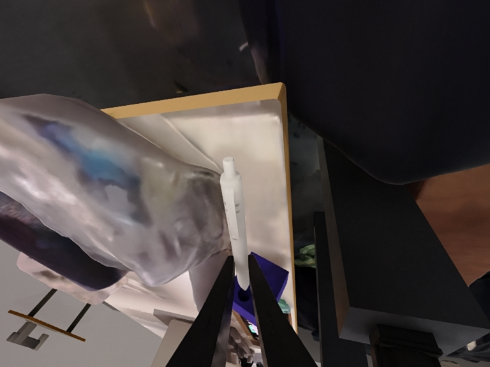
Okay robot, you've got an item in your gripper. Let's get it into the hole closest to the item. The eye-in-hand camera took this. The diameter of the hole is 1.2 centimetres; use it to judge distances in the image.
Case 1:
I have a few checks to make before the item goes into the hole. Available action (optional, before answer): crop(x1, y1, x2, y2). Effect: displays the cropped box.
crop(190, 220, 290, 320)
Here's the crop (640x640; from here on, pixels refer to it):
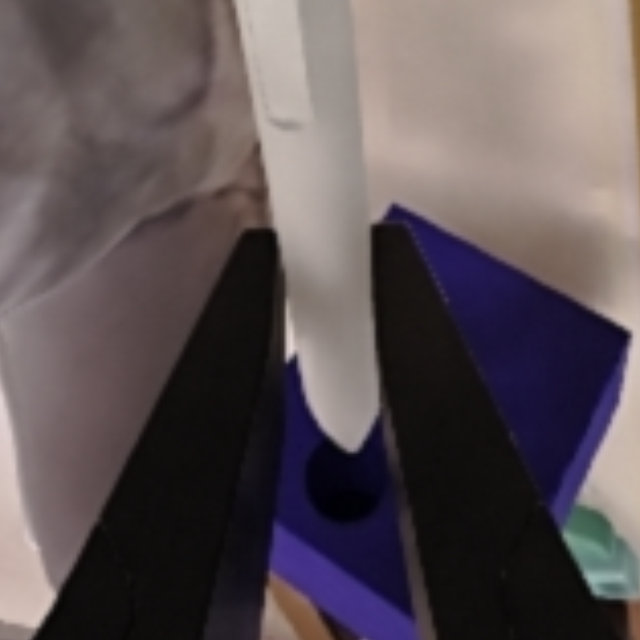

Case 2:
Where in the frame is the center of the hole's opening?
[345, 476]

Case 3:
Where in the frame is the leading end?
[352, 450]

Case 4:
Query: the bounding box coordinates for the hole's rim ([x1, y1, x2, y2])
[304, 433, 386, 522]

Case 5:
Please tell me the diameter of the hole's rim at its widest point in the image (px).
90

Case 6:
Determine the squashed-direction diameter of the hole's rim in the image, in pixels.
82

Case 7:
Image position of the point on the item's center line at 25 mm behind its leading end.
[342, 374]

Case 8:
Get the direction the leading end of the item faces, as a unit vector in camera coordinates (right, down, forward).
[0.05, 0.75, 0.66]

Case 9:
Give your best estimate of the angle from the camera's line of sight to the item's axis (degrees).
20

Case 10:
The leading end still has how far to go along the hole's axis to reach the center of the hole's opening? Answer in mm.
8 mm

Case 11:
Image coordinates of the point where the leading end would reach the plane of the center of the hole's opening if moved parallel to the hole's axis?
[355, 474]

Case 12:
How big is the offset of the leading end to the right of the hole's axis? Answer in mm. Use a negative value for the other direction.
2

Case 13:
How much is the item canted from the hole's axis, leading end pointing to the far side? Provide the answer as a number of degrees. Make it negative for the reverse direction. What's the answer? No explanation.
1

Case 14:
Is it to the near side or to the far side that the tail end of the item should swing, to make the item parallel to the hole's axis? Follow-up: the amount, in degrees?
1 degree to the far side
